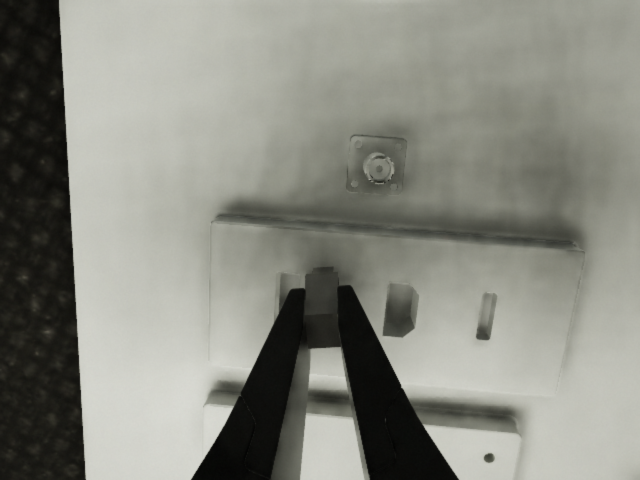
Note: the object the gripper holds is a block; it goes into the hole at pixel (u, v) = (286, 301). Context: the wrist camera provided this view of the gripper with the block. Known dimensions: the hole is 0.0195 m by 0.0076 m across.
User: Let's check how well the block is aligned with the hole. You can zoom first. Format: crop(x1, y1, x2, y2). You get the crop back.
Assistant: crop(230, 210, 400, 380)
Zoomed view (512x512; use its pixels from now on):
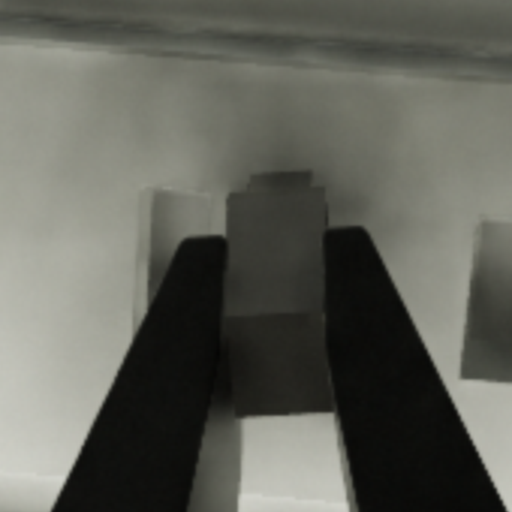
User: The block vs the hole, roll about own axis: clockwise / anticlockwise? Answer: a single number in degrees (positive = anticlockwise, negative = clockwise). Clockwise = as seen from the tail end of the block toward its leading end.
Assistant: 9
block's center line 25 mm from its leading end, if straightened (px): (276, 353)
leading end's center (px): (288, 255)
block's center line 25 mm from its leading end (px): (280, 361)
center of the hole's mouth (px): (171, 275)
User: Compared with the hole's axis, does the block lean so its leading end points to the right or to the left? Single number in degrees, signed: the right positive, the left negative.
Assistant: -1
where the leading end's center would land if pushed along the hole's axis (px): (289, 248)
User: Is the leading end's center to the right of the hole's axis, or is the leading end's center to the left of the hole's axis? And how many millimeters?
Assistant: right, 11.7 mm
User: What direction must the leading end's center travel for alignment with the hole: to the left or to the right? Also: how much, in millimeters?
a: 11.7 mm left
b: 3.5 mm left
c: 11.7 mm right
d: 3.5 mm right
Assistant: a
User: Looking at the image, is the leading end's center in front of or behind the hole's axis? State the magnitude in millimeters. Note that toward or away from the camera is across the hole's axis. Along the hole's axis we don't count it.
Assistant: in front, 6.2 mm
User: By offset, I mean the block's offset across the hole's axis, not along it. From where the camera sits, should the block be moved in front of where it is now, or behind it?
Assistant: behind
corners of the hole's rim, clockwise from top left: (140, 186), (211, 192), (200, 362), (131, 356)
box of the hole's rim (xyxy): [131, 186, 211, 362]
